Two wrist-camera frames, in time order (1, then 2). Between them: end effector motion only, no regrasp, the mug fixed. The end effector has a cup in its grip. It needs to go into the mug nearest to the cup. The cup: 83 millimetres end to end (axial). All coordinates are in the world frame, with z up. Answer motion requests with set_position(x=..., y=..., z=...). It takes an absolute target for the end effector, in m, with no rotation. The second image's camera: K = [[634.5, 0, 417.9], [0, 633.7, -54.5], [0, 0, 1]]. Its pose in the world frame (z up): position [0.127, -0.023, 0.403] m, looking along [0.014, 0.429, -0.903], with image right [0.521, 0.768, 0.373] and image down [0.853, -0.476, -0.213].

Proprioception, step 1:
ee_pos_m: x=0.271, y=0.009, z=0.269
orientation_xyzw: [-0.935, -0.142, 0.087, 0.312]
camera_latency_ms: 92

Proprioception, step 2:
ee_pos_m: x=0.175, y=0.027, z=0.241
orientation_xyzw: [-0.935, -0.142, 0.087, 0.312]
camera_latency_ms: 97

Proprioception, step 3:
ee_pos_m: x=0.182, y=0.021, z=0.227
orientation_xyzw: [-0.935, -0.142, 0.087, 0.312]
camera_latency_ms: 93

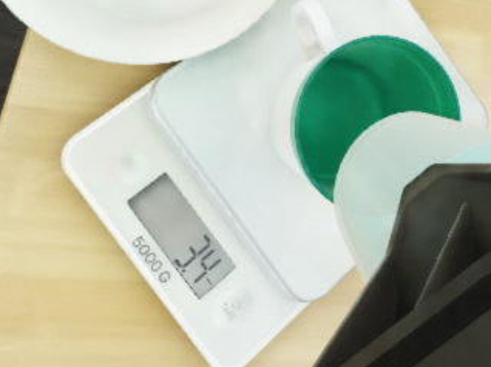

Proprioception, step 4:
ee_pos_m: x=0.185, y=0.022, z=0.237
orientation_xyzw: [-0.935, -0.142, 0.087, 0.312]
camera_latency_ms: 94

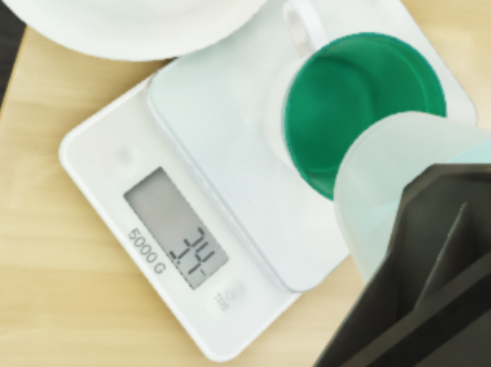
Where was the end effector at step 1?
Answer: x=0.271, y=0.009, z=0.269
